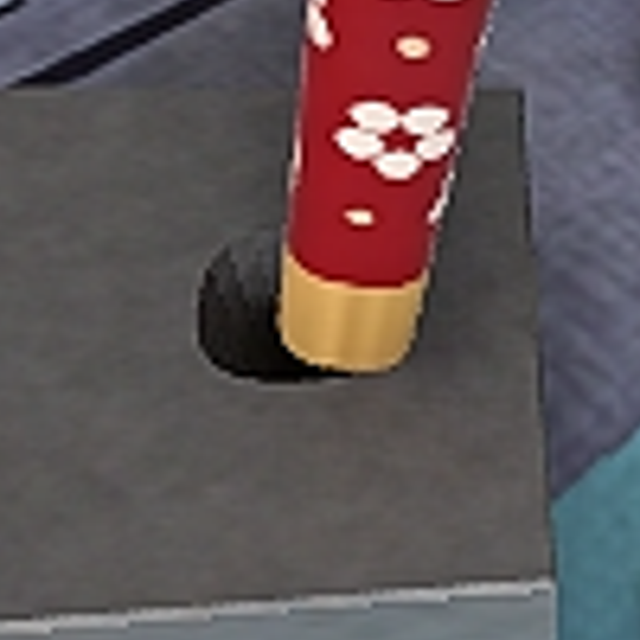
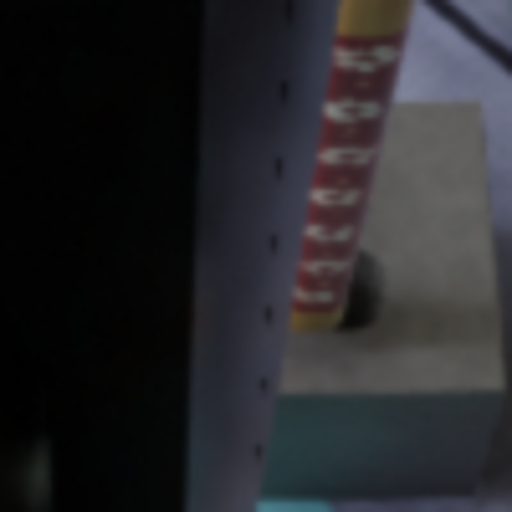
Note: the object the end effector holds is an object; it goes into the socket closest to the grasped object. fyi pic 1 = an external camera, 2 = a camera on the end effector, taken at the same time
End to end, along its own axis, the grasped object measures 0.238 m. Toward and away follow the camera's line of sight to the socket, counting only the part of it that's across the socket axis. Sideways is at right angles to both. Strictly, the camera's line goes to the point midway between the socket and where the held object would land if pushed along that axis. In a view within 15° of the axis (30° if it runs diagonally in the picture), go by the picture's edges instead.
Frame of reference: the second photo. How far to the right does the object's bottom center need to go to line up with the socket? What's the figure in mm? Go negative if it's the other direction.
2.6
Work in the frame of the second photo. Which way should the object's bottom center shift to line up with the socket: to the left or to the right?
right
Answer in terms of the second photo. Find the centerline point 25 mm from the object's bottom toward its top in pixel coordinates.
[322, 236]
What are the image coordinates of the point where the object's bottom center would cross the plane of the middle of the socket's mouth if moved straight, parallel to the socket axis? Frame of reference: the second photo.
[309, 309]
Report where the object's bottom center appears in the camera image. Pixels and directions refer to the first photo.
[346, 326]
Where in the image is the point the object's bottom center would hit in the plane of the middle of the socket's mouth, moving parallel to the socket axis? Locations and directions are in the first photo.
[349, 339]
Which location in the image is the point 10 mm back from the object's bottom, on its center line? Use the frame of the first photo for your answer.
[363, 220]
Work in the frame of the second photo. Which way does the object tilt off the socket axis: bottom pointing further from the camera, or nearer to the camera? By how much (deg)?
further, 12°
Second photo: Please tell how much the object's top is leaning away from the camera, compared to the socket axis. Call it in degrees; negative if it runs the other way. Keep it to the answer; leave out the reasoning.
-12
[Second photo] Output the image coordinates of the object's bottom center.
[309, 304]
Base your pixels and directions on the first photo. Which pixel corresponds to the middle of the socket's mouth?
[299, 302]
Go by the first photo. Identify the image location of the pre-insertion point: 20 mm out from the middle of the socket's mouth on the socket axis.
[235, 57]
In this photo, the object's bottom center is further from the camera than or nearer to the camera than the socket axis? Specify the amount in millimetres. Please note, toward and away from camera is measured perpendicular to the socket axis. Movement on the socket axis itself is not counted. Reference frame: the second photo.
nearer, 3.3 mm
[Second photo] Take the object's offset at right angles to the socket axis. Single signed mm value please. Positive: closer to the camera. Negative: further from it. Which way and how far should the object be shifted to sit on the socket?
-3.3
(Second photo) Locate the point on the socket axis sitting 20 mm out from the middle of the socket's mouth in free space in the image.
[347, 200]
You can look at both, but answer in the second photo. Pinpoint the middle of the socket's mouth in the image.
[335, 288]
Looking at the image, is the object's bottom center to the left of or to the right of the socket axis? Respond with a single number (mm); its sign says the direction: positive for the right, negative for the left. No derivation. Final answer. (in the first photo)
2.3
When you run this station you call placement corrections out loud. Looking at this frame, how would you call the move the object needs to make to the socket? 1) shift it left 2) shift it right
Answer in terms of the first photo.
1
